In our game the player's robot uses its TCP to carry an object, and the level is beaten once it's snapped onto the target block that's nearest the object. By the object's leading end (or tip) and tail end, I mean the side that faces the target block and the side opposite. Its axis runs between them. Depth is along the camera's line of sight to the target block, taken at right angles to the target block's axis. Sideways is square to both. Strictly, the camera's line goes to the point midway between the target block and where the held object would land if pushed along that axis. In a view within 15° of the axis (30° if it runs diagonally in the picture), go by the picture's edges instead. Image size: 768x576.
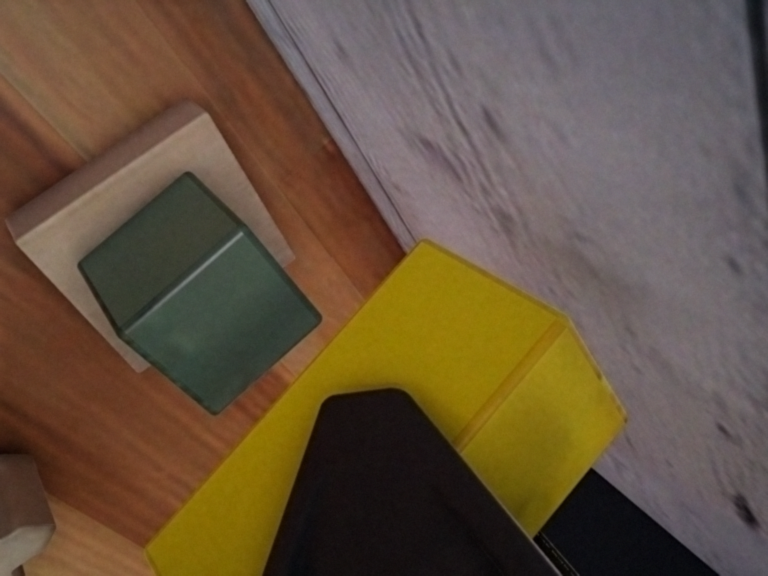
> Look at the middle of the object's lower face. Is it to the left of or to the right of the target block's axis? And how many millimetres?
3.1 mm right
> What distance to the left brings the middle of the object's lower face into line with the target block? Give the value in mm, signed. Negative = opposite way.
+3.1
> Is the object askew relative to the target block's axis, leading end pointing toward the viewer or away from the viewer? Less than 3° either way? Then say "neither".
neither
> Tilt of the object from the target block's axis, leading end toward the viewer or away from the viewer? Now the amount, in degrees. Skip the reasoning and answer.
1° away
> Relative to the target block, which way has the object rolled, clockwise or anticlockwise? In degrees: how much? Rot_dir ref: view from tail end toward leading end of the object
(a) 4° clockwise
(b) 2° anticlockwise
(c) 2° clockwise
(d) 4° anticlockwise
d
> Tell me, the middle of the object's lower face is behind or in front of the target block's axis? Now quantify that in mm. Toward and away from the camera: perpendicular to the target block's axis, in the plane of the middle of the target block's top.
3.8 mm behind
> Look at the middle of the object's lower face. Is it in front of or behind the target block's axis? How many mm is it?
3.8 mm behind
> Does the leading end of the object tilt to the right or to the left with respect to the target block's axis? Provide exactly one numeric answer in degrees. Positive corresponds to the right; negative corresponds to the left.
-4
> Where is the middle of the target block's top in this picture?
(230, 328)
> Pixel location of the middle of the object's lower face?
(338, 429)
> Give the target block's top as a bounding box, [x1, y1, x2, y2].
[113, 221, 328, 422]
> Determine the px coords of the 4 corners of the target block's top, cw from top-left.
(113, 336), (246, 221), (328, 320), (215, 422)
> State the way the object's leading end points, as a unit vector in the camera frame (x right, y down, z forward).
[-0.58, -0.38, 0.72]
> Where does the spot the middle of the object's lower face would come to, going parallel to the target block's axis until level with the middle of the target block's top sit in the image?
(253, 329)
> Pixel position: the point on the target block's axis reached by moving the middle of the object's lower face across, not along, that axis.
(312, 429)
